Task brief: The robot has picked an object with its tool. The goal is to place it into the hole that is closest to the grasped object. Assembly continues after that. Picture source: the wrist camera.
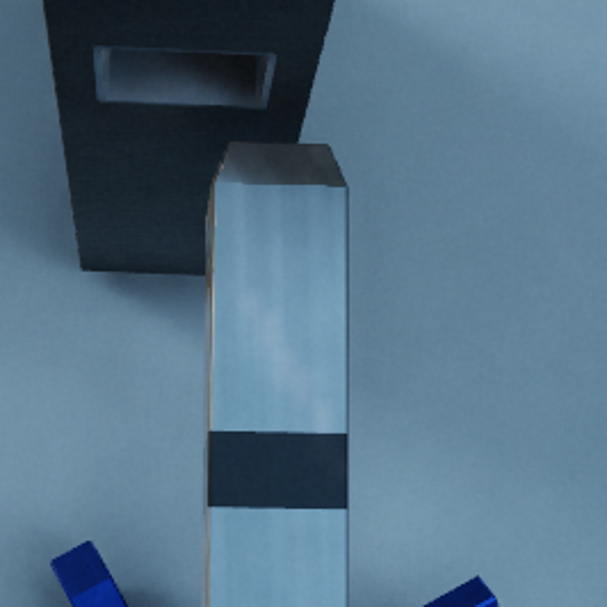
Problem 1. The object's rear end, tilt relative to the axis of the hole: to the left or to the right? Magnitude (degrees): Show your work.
Leading end at [275, 156]
30 mm back along its center line: [273, 516]
If it were straight, that would be at [265, 516]
The difference has a component of 7.1 px to the right
At about 12.45 px/mm, that's 7.1 / 12.45 = 0.6 mm
Its rear end leans asin(0.6 / 30) = 1° that way, so its leading end points to the left
Final answer: 1° right
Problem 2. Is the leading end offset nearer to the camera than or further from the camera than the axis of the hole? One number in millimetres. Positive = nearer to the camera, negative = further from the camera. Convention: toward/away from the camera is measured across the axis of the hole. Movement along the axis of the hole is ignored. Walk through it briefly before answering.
Leading end at [275, 156], hole at [183, 78]
Gap along the axis ≈ 3.7 mm
Pushed straight in, it lands at [276, 113]
Its miss has a component of 31.6 px further from the camera
Scale that way ≈ 3.83 px/mm
Offset = 31.6 / 3.83 = 8.3 mm
Final answer: -8.3
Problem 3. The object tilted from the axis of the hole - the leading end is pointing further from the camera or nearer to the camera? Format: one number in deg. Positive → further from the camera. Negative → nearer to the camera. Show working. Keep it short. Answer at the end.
If it were straight, the object would be seen about 74° from end-on
It's seen about 73° from end-on
Its rear end leans 74 - 73 = 1° nearer to the camera, so its leading end points further from the camera
Final answer: 1
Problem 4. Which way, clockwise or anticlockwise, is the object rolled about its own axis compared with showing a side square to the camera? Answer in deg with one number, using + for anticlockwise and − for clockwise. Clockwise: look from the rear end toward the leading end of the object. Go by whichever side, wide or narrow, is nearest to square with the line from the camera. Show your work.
Across its leading end, its midline runs from [219, 154] to [331, 157]
Square to the camera, that would run from [219, 156] to [331, 156]
So it's rolled about 4° clockwise
Final answer: -4
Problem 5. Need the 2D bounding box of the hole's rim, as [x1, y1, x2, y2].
[100, 48, 269, 106]
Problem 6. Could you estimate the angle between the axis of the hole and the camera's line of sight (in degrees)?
72
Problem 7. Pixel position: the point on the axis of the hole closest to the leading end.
[181, 123]
